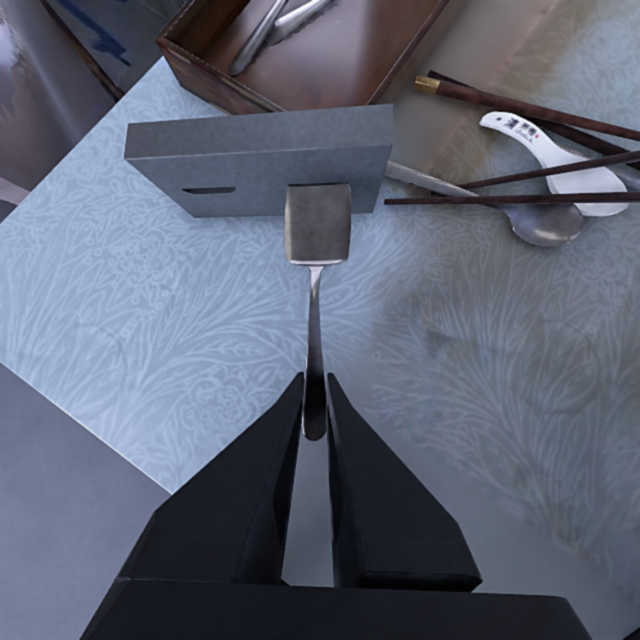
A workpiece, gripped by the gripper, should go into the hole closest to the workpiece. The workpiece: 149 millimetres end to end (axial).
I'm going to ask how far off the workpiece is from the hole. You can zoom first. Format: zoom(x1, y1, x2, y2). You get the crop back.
zoom(160, 80, 540, 460)
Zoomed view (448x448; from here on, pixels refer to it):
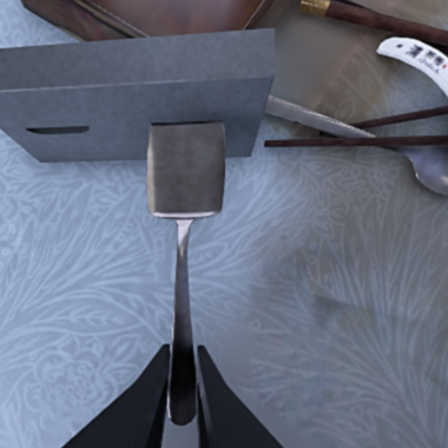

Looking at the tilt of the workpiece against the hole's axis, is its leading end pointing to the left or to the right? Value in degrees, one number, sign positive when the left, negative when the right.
+1

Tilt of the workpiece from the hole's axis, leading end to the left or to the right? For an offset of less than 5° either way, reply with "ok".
ok

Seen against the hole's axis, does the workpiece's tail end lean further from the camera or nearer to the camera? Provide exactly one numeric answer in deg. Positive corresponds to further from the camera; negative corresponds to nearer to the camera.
-1

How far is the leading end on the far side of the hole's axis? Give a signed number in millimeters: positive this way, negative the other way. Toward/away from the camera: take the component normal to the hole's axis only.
-16

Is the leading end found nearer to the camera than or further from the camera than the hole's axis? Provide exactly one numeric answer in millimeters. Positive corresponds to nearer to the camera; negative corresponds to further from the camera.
+16
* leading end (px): (186, 124)
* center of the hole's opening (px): (186, 125)
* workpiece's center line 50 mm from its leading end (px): (184, 218)
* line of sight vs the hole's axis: 50°
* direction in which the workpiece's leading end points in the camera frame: [0.01, -0.99, 0.10]
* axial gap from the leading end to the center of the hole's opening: 13 mm
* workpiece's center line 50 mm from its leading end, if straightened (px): (183, 219)
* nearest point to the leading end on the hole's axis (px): (185, 146)
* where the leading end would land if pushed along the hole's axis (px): (186, 101)
